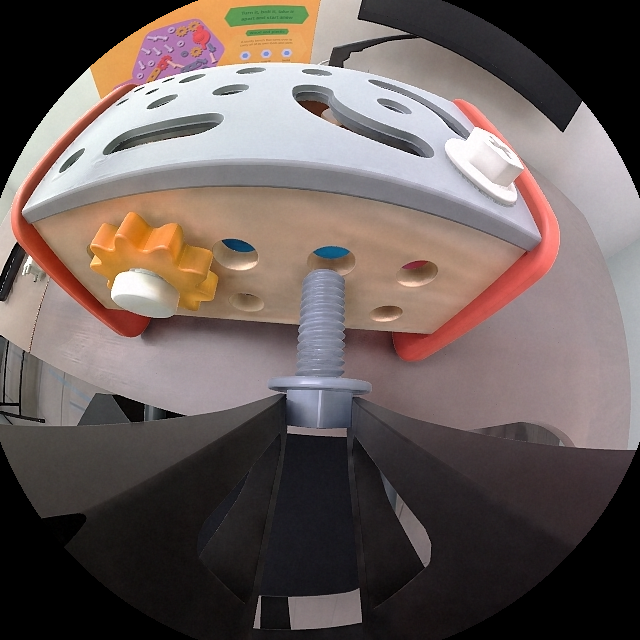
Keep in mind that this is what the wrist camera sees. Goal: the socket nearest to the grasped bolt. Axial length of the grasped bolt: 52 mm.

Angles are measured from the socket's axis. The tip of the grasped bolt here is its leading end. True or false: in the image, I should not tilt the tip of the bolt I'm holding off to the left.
False
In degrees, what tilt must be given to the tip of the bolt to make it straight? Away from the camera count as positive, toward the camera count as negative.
+5°
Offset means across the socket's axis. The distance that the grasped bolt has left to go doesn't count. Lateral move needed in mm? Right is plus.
2.3 mm
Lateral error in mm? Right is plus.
-2.3 mm
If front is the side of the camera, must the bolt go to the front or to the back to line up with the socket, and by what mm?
To the front, 6.1 mm.
